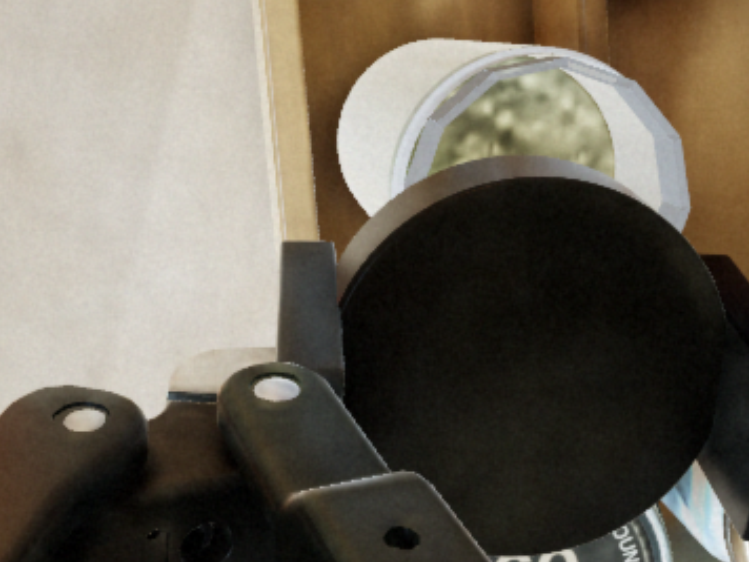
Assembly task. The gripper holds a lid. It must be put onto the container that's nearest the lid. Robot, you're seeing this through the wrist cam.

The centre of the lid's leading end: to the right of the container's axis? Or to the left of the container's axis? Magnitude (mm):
14.2 mm left
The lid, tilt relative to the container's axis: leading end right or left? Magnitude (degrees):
2° right
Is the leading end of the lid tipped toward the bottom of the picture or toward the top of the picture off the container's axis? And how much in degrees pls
6° up
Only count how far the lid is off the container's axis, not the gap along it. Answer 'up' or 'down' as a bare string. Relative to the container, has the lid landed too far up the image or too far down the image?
down
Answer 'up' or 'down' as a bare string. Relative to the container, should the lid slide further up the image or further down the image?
up
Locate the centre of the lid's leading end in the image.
(507, 341)
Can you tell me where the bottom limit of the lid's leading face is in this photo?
(498, 512)
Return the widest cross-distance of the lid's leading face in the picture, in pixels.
385
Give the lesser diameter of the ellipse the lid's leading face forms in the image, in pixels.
351
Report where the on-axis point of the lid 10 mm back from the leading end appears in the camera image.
(523, 370)
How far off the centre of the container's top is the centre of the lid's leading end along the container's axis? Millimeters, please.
31.0 mm
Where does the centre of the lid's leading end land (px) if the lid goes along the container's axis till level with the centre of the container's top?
(461, 290)
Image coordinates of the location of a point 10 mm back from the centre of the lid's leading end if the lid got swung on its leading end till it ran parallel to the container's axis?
(526, 361)
